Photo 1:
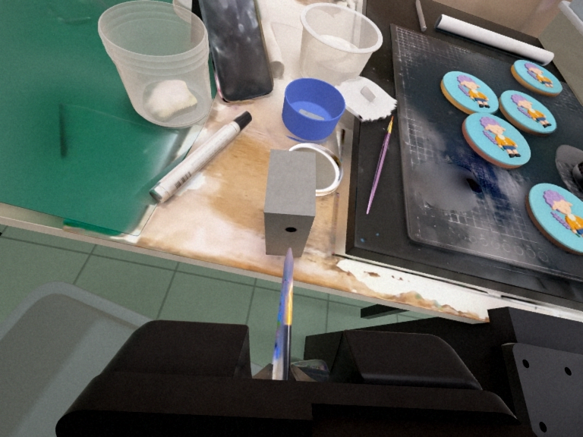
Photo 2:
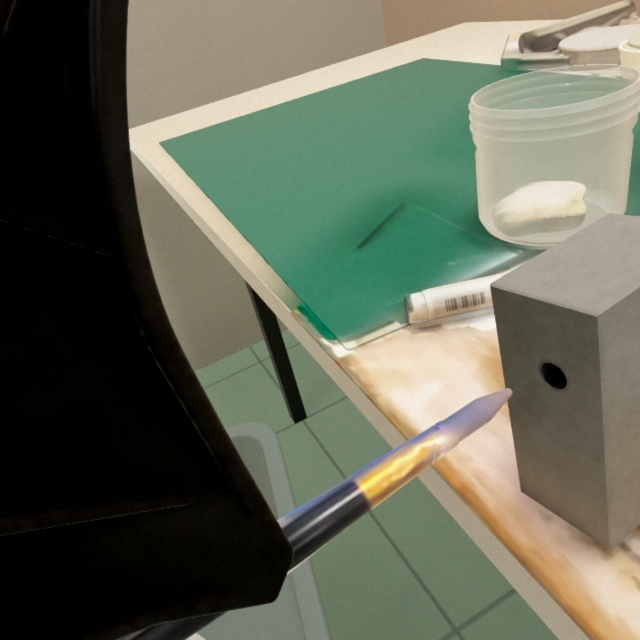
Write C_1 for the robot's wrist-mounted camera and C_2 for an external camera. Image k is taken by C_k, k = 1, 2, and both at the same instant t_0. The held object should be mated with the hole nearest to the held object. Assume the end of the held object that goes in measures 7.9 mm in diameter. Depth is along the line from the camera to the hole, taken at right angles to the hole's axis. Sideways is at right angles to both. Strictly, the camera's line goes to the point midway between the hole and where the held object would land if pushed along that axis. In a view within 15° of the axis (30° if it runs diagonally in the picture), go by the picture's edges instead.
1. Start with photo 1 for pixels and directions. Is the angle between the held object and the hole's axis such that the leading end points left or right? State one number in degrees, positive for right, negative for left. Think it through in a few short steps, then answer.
Leading end at (289, 248)
50 mm back along its center line: (284, 325)
If it were straight, that would be at (286, 325)
The difference has a component of 1.7 px left
At about 1.64 px/mm, that's 1.7 / 1.64 = 1.0 mm
Its rear end leans asin(1.0 / 50) = 1° that way, so its leading end points right
Final answer: 1
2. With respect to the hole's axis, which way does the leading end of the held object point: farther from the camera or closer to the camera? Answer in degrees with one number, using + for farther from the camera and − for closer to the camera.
0
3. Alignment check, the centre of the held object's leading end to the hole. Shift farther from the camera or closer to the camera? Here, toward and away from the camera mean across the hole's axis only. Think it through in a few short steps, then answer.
Photo 1: leading end at (289, 248), hole at (290, 229)
Photo 2: leading end at (509, 391), hole at (553, 376)
Let g be the gap along the axis, d the offset away from photo 1's camera, and s the offset to the right in photo 1
s ≈ -0.1 mm
In photo 1 it looks 12.9 mm out along the axis: 0.9 g + 0.43 d = 12.9
In photo 2 it looks -3.3 mm across the axis (down is positive): 0.7 d + 0.71 s = -3.3
Solving: g = 16.5 mm, d = -4.6 mm
Final answer: farther
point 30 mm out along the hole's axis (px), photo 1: (289, 268)
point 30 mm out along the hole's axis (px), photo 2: (476, 431)
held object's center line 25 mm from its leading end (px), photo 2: (438, 439)
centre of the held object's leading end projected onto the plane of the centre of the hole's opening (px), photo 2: (551, 362)
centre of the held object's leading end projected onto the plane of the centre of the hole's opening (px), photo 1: (290, 227)
